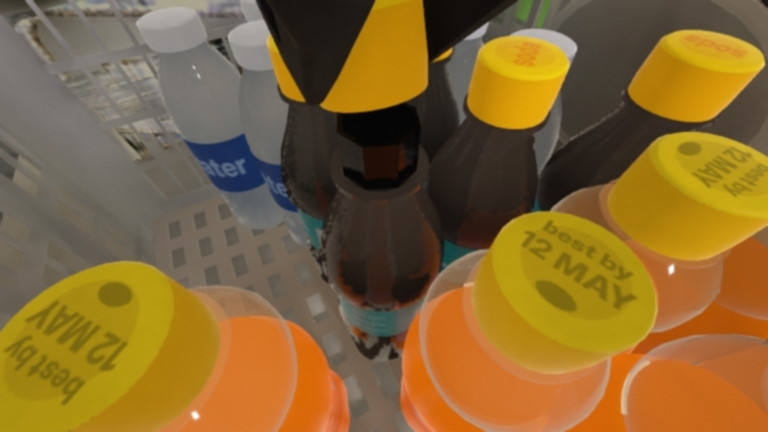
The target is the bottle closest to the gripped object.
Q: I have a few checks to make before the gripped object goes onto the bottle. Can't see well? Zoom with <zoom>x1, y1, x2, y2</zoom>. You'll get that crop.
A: <zoom>270, 0, 490, 220</zoom>
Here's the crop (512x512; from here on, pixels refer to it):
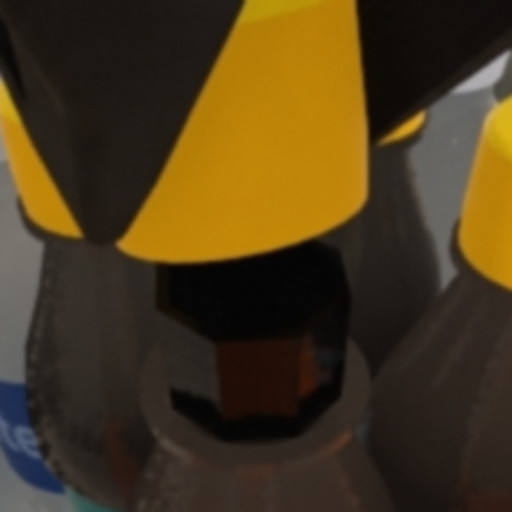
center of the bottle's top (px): (250, 278)
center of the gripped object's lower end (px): (239, 210)
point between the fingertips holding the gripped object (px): (205, 151)
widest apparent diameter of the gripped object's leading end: 258 px
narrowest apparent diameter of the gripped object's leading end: 80 px
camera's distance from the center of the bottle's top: 8.3 cm
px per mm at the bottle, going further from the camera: 5.3
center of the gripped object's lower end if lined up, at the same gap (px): (248, 227)
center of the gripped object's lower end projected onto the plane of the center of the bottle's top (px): (241, 262)

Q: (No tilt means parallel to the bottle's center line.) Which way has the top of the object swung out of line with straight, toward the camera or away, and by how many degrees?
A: Away from the camera, 13°

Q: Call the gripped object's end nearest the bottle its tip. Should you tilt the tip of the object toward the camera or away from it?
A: away

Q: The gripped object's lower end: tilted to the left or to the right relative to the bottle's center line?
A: right

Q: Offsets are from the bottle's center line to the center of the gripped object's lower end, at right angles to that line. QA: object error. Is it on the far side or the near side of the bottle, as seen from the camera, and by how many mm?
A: Far side, 3 mm

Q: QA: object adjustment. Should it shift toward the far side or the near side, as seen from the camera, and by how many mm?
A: Near side, 3 mm

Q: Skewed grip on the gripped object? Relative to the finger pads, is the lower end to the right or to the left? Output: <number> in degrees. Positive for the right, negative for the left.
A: 0
